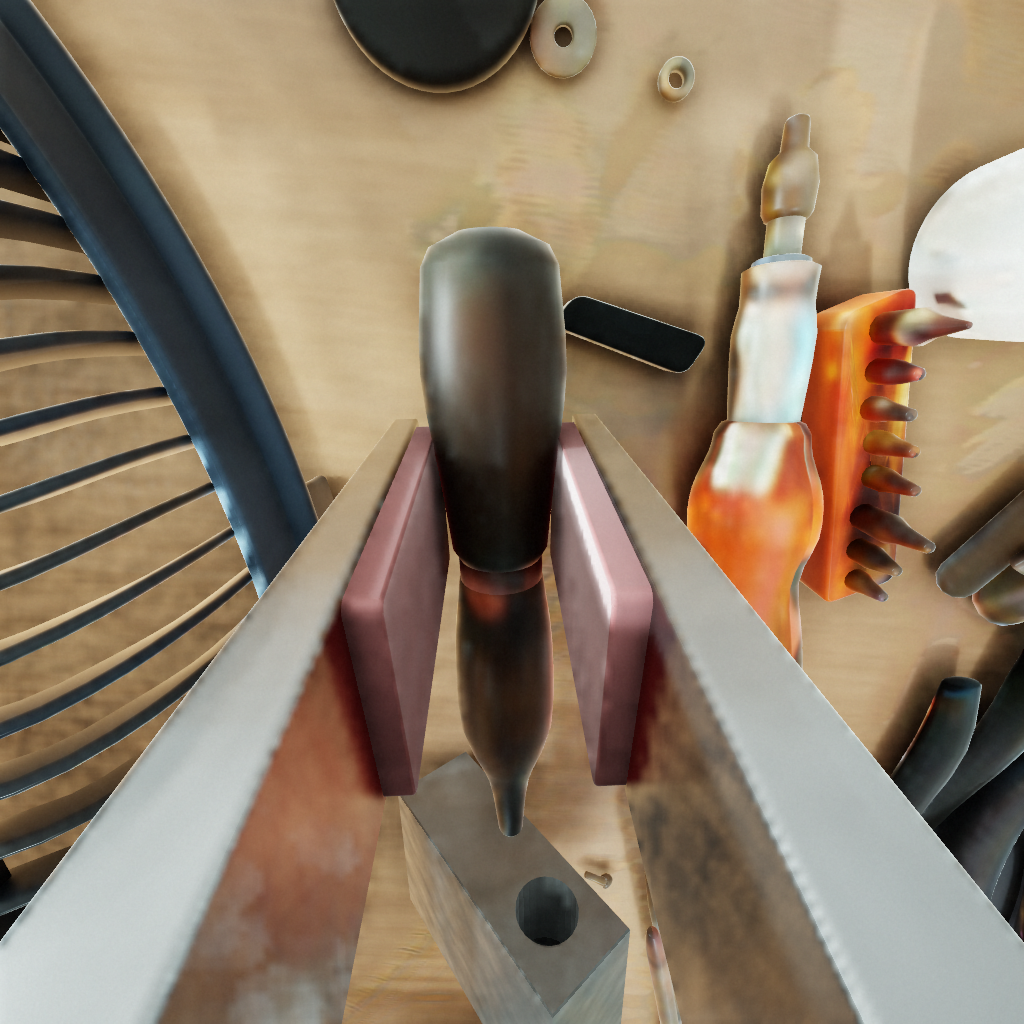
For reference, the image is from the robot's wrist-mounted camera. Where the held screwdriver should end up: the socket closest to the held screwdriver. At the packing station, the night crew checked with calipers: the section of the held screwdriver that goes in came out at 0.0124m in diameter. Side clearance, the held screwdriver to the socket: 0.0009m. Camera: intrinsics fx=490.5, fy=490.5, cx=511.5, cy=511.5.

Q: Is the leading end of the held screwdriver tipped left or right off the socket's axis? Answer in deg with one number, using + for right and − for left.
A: 0.5

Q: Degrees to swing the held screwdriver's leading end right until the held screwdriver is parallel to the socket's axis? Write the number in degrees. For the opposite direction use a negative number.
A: -0.5

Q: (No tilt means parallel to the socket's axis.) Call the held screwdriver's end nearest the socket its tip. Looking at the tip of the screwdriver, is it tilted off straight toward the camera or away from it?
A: Away

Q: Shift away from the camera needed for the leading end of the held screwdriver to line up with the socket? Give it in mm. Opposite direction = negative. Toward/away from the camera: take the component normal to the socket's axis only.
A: 3.3

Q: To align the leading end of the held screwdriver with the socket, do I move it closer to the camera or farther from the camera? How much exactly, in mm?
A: farther, 3.3 mm
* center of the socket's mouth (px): (546,909)
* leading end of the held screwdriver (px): (510,828)
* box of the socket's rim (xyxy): [515, 876, 578, 946]
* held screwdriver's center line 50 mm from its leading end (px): (503,613)
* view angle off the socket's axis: 31.9°
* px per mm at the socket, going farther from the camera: 4.9
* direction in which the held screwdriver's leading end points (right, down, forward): [0.02, 0.93, 0.36]
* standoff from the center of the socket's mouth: 28.7 mm
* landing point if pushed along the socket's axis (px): (512,924)
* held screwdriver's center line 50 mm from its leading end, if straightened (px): (506,608)
